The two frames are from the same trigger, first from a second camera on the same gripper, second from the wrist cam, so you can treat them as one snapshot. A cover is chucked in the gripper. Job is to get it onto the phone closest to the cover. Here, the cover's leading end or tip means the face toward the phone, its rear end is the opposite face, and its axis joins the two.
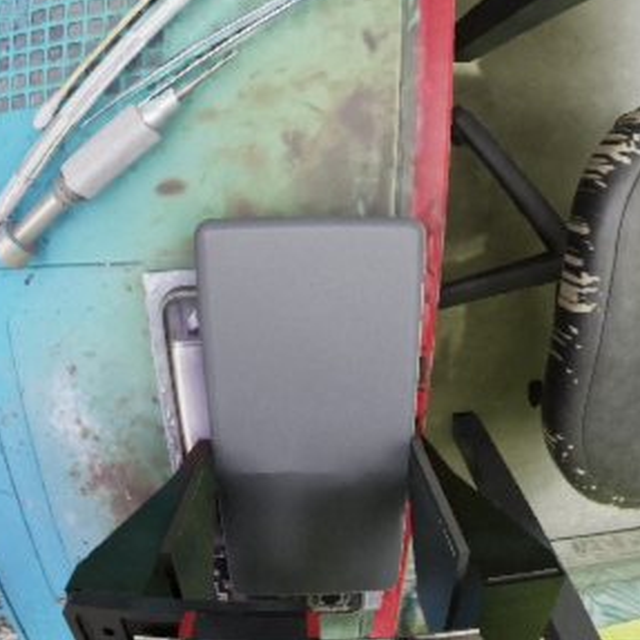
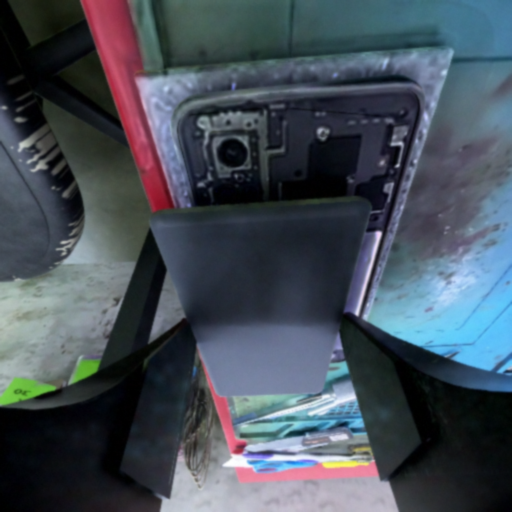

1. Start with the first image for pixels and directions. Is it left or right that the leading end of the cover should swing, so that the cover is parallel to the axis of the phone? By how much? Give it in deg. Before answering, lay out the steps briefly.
Leading end at (312,440)
10 mm back along its center line: (313,455)
If it were straight, that would be at (312,455)
The difference has a component of 0.5 px right
At about 2.97 px/mm, that's 0.5 / 2.97 = 0.2 mm
Its rear end leans asin(0.2 / 10) = 1° that way, so its leading end points left
=> Right, 1°
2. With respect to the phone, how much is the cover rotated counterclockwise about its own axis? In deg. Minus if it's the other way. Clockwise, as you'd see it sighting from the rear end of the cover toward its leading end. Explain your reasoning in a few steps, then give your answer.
Across its leading end, its midline runs from (211,441) to (413,437)
Matched to the phone, that would run from (211,443) to (413,435)
So it's rolled about 1° clockwise
=> -1
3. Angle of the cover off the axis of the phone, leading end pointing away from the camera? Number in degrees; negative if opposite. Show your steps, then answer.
Leading end at (312,440)
10 mm back along its center line: (313,455)
If it were straight, that would be at (312,455)
The difference has a component of 0.6 px toward the camera
At about 2.49 px/mm, that's 0.6 / 2.49 = 0.2 mm
Its rear end leans asin(0.2 / 10) = 1° that way, so its leading end points away from the camera
=> 1
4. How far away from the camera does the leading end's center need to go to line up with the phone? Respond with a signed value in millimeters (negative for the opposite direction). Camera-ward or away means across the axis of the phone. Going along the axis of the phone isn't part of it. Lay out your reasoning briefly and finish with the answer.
The first image: leading end at (312,440), phone at (272,455)
The second image: leading end at (265,331), phone at (295,308)
Let g be the gap along the axis, d the offset away from the first image's camera, and s the offset to the right in the first image
s ≈ 14.3 mm
In the first image it looks -7.1 mm out along the axis: 0.54 g + 0.84 d - 0.06 s = -7.1
In the second image it looks 9.2 mm out along the axis: 0.81 g - 0.57 d - 0.13 s = 9.2
Solving: g = 5.8 mm, d = -11.2 mm
=> 11.2
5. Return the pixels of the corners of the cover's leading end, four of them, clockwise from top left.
(192,219), (425,216), (398,588), (232,593)
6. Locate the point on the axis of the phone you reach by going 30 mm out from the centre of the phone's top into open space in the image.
(266,505)
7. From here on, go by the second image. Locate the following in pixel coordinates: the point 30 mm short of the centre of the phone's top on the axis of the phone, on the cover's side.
(305,367)
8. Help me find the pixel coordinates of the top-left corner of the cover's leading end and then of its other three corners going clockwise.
(142,207), (375,194), (322,389), (216,393)
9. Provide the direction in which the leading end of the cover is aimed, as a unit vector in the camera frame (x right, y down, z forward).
[-0.02, -0.71, 0.71]
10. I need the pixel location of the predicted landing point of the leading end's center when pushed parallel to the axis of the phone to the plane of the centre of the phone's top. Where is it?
(264,322)
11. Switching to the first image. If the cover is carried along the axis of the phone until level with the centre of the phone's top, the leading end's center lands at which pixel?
(312,432)
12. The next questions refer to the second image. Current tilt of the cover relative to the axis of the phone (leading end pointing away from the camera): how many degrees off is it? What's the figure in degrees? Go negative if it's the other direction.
-1
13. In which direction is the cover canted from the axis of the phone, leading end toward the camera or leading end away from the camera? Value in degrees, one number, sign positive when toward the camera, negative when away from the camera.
1
